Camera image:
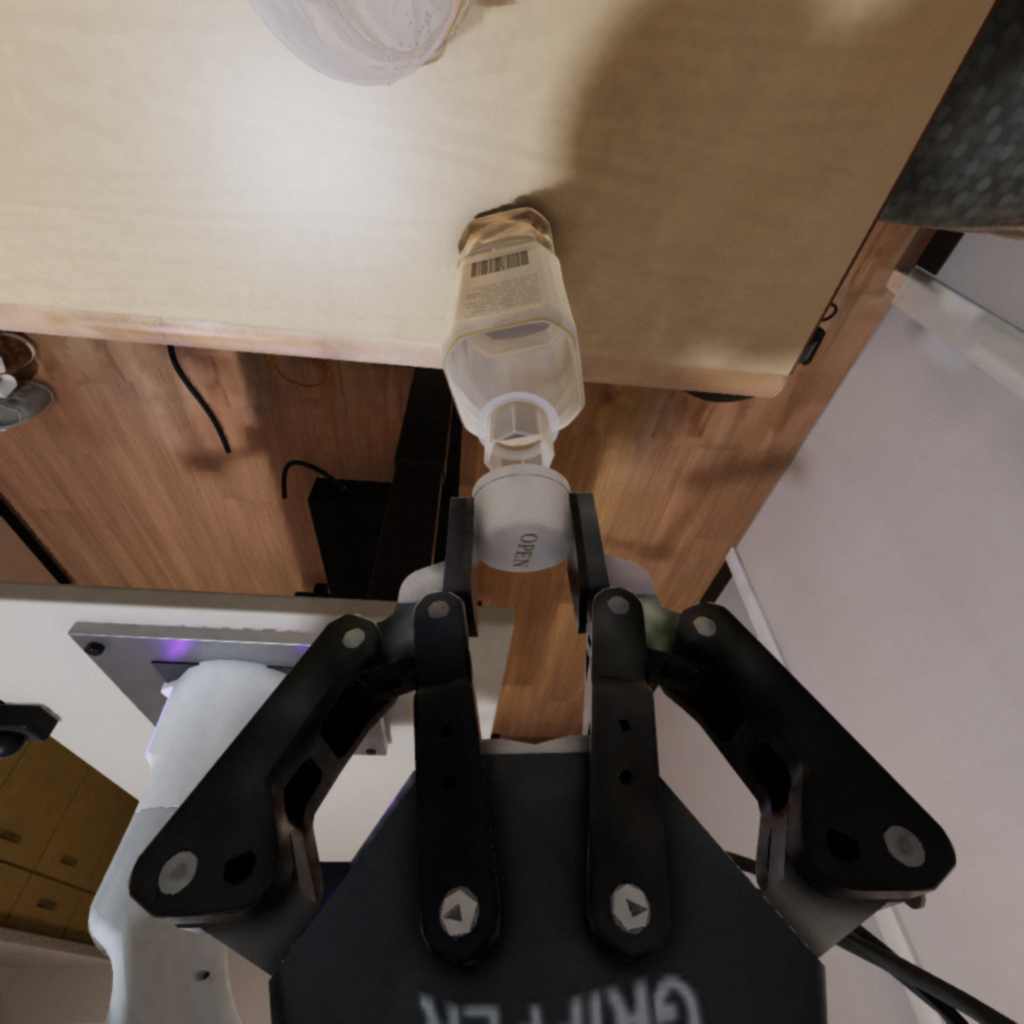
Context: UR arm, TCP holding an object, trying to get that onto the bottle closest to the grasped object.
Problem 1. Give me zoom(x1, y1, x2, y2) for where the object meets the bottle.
zoom(330, 350, 620, 640)
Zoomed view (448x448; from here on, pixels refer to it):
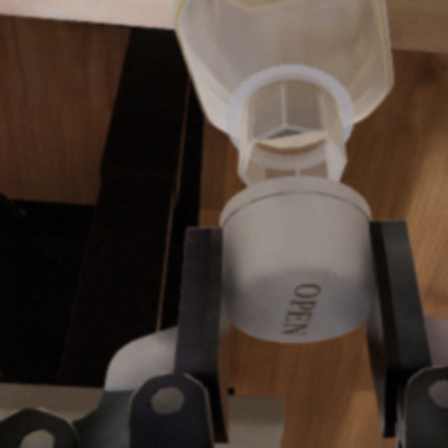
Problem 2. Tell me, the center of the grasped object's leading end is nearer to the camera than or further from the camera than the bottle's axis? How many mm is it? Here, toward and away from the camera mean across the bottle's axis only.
Nearer, 7.0 mm
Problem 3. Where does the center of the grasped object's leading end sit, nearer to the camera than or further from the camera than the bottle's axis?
Nearer
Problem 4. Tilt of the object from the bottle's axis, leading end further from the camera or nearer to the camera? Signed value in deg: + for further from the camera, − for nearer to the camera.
-11
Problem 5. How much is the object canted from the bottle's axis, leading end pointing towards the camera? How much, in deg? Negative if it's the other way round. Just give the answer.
11
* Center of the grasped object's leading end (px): (295, 222)
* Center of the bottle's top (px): (292, 168)
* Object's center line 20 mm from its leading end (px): (299, 306)
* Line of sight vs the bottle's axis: 39°
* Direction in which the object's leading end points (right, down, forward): [-0.03, -0.83, 0.56]
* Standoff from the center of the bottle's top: 26.4 mm
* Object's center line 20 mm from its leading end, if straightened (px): (298, 294)
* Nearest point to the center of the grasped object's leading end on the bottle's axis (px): (295, 246)
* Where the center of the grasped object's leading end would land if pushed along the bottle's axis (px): (291, 144)
